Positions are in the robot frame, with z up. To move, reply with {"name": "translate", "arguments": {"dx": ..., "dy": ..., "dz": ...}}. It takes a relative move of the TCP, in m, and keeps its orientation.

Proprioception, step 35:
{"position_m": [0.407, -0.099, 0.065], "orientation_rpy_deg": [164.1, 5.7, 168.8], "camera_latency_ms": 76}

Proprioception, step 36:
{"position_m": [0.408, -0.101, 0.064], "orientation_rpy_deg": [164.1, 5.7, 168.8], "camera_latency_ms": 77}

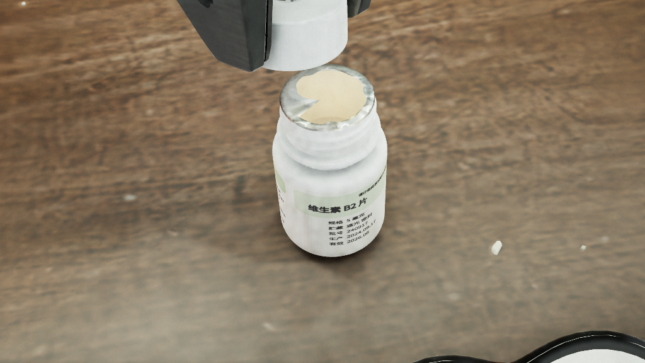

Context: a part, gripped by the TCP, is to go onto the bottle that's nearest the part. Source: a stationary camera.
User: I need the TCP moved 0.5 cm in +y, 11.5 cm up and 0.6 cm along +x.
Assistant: {"name": "translate", "arguments": {"dx": 0.006, "dy": 0.005, "dz": 0.115}}

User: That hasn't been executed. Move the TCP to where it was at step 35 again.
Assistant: {"name": "translate", "arguments": {"dx": -0.001, "dy": 0.002, "dz": 0.001}}

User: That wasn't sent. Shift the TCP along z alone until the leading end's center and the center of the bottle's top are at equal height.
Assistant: {"name": "translate", "arguments": {"dx": 0.000, "dy": 0.000, "dz": -0.012}}
